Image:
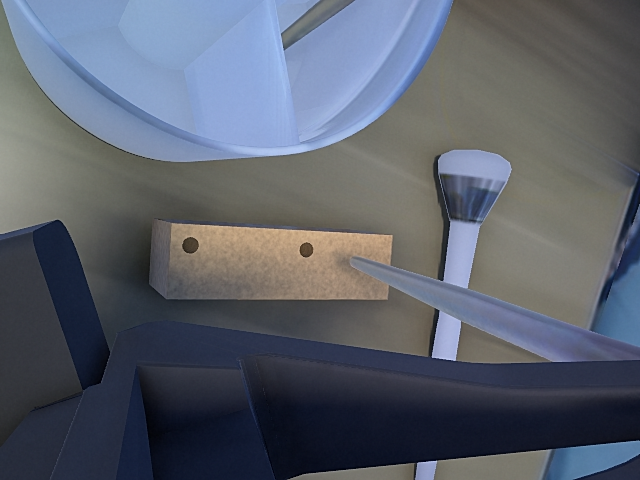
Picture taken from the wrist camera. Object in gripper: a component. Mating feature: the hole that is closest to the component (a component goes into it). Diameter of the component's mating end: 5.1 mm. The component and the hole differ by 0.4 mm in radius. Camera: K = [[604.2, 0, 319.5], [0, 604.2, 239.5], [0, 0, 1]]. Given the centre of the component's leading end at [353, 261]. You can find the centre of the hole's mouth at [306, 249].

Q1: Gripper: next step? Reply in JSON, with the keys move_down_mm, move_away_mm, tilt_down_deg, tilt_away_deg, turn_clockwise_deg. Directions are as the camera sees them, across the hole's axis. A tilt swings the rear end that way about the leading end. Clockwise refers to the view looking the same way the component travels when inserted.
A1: {"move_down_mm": -0.2, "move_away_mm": -3.1, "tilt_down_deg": -3, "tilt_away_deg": 6, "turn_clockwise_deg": 0}
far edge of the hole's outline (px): [313, 251]
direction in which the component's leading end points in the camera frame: [-0.30, -0.11, 0.95]
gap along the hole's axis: 33.0 mm
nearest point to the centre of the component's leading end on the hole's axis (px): [345, 258]
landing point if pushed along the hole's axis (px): [313, 252]
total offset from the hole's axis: 3.1 mm
